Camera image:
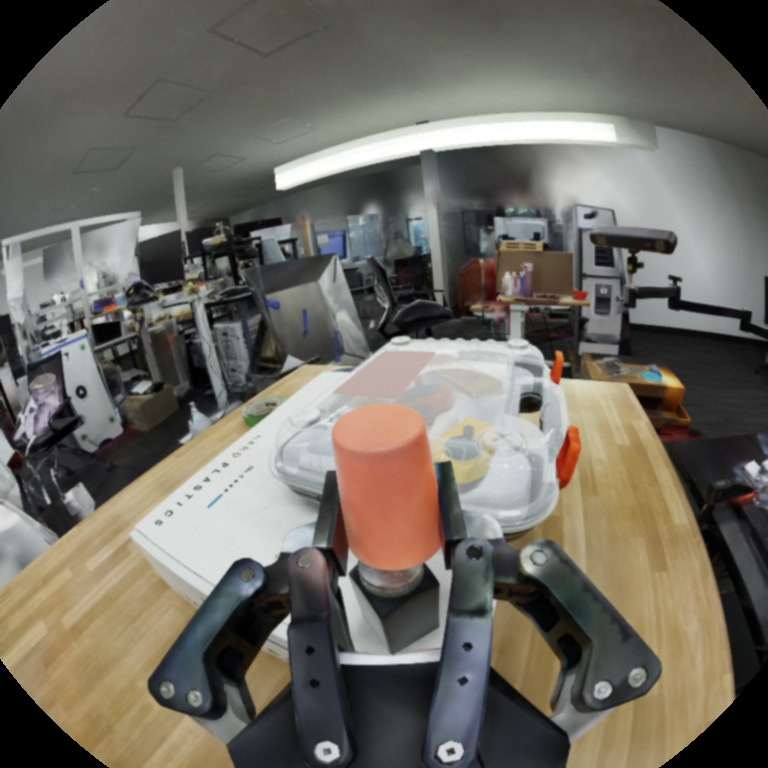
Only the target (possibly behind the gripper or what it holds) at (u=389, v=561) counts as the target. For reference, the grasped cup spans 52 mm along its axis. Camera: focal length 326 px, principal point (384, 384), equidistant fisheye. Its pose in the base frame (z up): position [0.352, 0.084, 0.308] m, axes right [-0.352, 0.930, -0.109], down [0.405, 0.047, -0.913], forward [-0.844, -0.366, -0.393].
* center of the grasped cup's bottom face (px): (395, 531)
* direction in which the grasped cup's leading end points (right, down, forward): [0.13, 0.91, 0.39]
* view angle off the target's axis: 36°
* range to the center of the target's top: 15.8 cm
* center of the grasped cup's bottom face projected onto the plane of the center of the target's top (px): (399, 564)
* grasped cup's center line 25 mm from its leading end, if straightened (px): (389, 487)
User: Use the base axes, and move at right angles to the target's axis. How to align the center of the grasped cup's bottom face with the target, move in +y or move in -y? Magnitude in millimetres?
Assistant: 5 mm -y
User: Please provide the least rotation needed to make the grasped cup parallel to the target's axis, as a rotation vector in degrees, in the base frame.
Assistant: [-1, 0, 0]
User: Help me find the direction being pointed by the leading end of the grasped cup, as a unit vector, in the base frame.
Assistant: [0.00, 0.02, -1.00]
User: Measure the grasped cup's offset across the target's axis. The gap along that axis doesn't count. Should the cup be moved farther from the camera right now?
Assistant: Yes
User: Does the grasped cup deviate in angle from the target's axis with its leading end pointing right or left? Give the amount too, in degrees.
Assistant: 1° right
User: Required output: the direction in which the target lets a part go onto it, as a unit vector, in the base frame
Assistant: [0.00, 0.00, -1.00]
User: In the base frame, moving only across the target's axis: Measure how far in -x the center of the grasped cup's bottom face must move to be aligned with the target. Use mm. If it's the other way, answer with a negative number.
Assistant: 0
